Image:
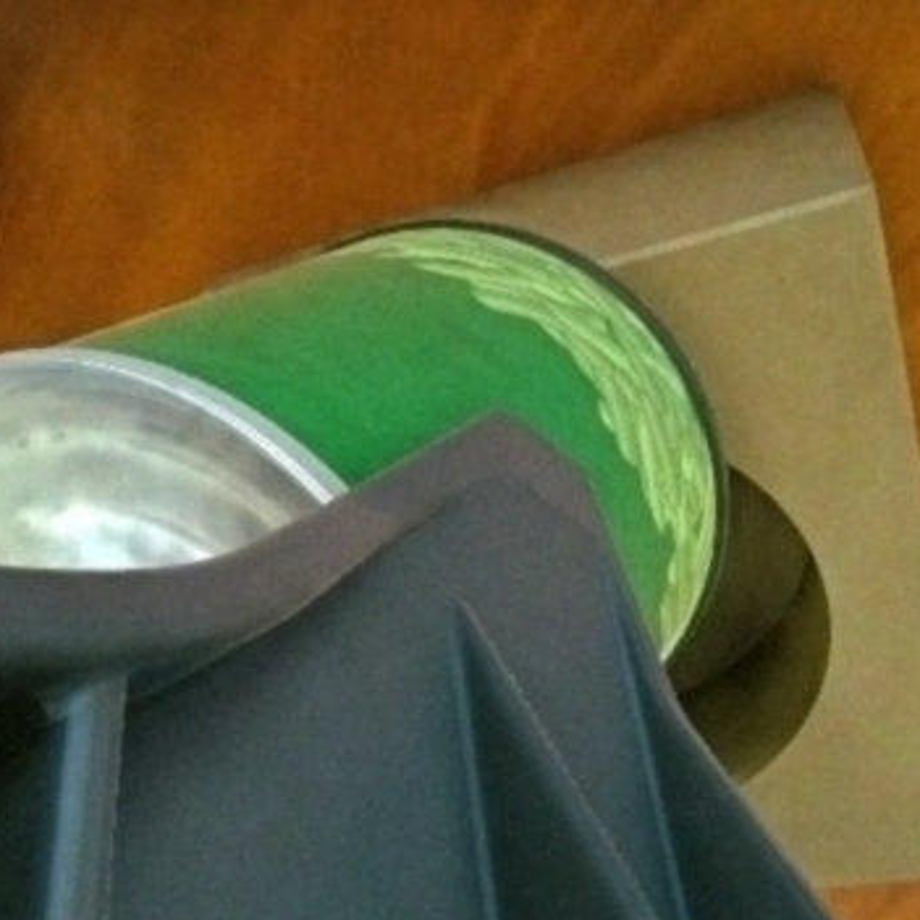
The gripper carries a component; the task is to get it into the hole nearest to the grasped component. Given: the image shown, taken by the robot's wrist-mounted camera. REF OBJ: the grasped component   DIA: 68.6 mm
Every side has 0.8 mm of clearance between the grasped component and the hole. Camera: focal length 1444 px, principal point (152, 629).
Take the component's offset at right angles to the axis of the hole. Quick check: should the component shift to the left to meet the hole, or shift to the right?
It should shift to the right.
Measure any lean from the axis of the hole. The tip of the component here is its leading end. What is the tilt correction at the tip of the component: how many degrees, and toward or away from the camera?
8° toward the camera
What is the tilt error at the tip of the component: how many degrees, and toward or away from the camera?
8° away from the camera
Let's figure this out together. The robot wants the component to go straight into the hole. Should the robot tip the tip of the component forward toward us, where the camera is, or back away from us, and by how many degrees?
Forward toward us, 8 degrees.
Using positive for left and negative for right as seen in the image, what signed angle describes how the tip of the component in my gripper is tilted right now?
-16°
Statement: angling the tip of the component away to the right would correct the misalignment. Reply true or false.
false
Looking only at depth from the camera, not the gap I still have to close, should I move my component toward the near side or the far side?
Toward the far side.
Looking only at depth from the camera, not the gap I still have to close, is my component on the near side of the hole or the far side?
It's on the near side.
